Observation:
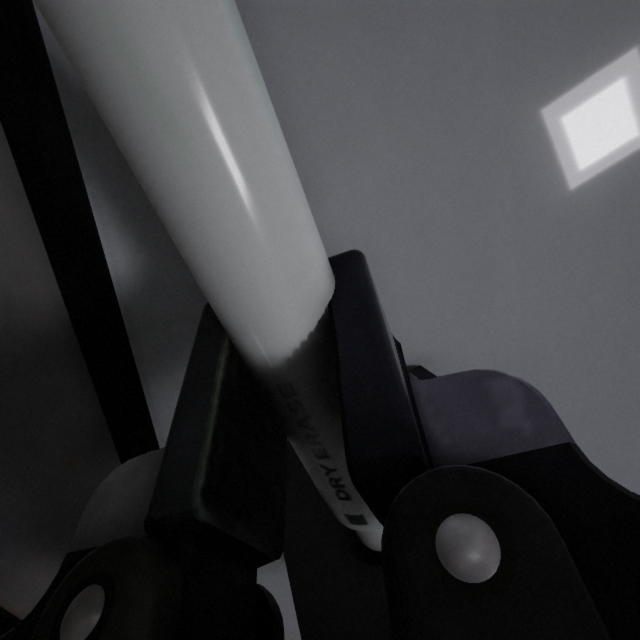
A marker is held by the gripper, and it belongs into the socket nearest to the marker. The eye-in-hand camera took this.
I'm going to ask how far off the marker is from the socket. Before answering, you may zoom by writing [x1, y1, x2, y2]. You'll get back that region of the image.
[180, 280, 540, 640]
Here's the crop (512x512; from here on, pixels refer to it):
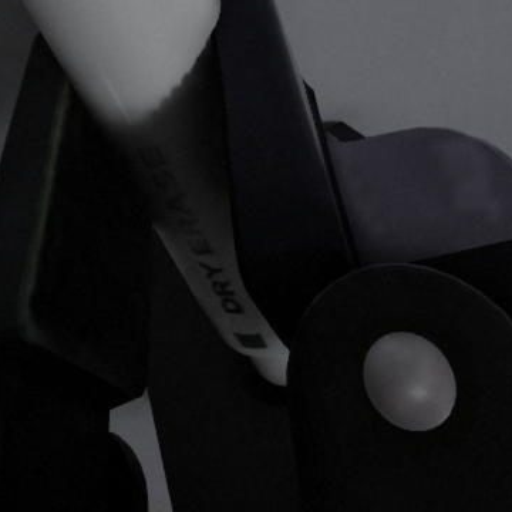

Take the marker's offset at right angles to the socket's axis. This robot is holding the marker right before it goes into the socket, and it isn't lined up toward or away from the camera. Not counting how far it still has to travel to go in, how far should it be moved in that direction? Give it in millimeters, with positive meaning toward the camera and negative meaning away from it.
-1.5 mm

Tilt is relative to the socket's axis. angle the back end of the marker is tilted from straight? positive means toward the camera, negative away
+8°

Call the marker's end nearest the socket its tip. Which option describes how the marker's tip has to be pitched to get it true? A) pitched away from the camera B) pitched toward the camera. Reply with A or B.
B
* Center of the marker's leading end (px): [288, 346]
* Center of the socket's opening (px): [288, 343]
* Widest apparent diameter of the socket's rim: 121 px
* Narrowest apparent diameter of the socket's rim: 107 px
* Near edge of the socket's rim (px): [316, 397]
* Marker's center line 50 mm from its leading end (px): [186, 127]
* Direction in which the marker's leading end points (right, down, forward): [0.34, 0.81, 0.47]
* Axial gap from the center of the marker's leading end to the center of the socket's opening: 1.3 mm
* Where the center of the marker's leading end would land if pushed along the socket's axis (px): [291, 351]
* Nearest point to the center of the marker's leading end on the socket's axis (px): [286, 339]
